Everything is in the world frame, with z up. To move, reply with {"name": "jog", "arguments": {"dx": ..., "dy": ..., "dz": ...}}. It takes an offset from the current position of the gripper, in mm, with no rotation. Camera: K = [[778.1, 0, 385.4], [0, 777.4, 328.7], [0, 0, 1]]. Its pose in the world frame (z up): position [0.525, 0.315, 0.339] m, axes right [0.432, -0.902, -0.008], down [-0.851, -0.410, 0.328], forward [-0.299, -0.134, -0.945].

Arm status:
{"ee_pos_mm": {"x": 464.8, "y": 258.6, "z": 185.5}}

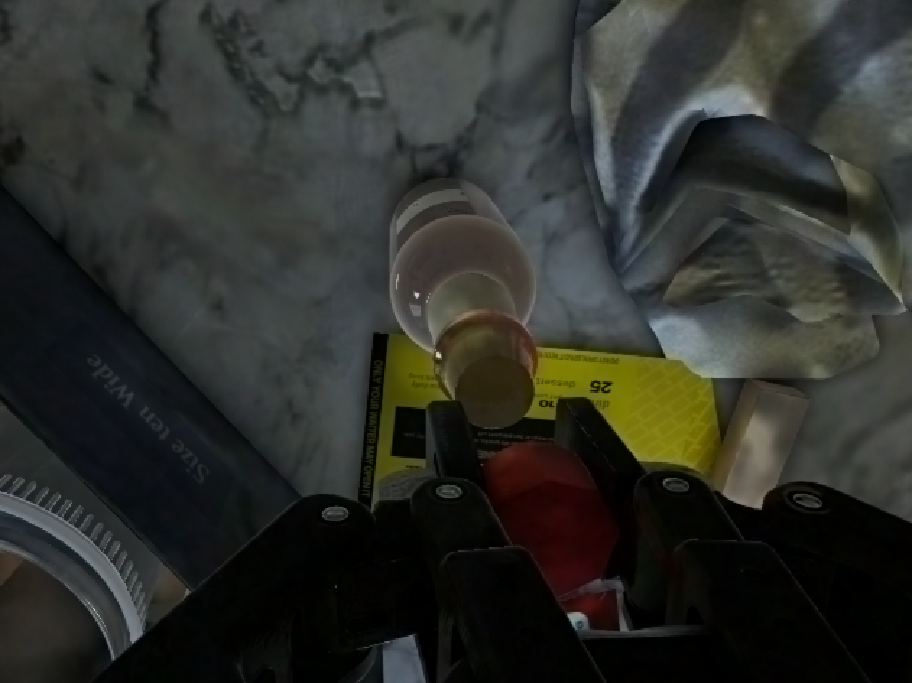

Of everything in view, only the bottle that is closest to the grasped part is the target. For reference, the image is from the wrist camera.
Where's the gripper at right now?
{"x": 464.8, "y": 258.6, "z": 185.5}

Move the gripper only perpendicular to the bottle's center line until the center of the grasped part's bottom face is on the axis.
{"name": "jog", "arguments": {"dx": 4.4, "dy": 5.3, "dz": 0.0}}
